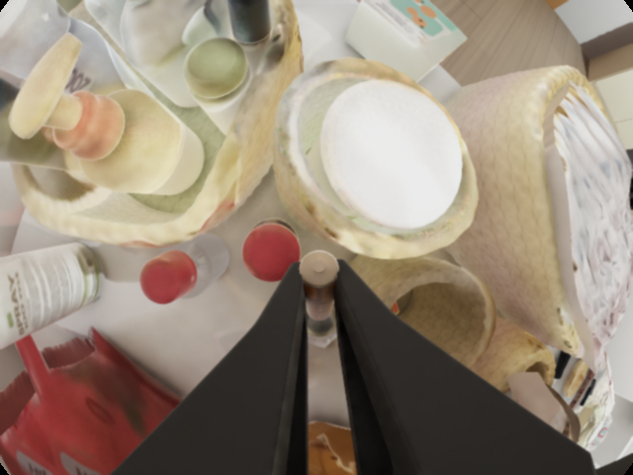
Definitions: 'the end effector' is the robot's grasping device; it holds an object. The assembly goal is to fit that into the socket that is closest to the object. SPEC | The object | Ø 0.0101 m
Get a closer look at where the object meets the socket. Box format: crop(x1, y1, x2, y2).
crop(270, 250, 370, 350)
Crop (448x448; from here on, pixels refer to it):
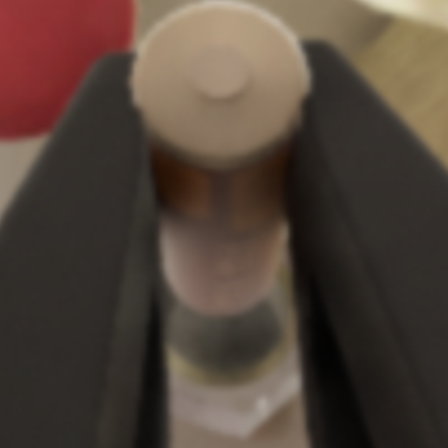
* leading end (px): (221, 263)
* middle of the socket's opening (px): (223, 311)
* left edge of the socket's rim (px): (159, 311)
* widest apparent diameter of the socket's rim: 128 px
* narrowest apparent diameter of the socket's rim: 122 px
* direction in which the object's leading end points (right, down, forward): [0.01, 0.49, 0.87]
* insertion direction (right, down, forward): [0.01, 0.53, 0.85]
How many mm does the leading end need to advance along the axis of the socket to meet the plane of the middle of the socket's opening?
Hard to tell from nearly end-on: probably 25 to 40 mm. A side view would settle it.
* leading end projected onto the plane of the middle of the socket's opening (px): (222, 338)
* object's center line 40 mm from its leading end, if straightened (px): (219, 74)
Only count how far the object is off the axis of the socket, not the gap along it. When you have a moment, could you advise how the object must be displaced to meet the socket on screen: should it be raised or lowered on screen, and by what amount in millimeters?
Raised, 3.2 mm
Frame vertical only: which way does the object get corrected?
Toward the top
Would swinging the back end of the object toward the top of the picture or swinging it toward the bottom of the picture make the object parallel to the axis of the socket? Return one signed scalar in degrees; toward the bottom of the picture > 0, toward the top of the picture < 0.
-2.4
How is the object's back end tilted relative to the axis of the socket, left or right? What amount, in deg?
right, 0.1°
